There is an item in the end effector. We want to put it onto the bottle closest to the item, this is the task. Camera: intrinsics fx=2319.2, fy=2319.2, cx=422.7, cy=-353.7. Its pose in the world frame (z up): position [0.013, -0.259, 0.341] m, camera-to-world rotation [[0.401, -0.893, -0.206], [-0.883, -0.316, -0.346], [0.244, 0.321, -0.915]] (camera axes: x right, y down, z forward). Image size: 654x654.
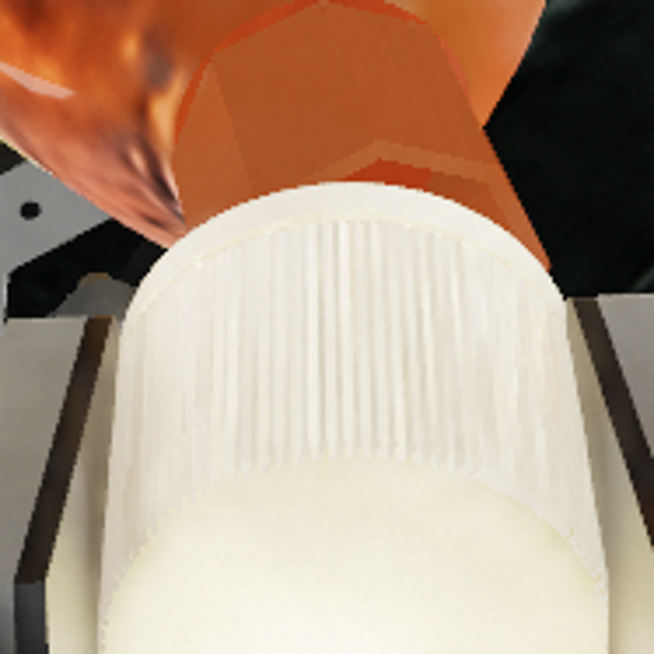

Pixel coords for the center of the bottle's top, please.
(384, 292)

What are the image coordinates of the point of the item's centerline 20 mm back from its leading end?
(357, 592)

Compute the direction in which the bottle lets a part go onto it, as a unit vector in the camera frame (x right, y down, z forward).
[-0.24, -0.32, 0.92]

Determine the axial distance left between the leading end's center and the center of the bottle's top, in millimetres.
9 mm

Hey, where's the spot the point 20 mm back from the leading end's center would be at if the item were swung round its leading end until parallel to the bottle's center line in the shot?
(423, 567)

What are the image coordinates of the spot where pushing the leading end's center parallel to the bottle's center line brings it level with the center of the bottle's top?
(324, 290)

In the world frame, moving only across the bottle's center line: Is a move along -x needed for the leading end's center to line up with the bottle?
No

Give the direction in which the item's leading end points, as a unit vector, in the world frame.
[0.14, -0.15, -0.98]

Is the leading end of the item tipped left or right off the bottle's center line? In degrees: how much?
Right, 12 deg

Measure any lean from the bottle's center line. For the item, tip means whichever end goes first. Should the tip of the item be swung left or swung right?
It should be swung left.

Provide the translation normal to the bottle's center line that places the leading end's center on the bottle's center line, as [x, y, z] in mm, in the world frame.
[1.0, -4.3, 0.0]

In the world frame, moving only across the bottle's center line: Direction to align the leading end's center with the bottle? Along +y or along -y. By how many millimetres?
-y, 4 mm

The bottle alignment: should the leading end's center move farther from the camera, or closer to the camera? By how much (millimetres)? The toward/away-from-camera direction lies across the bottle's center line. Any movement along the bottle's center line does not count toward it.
Farther, 2 mm
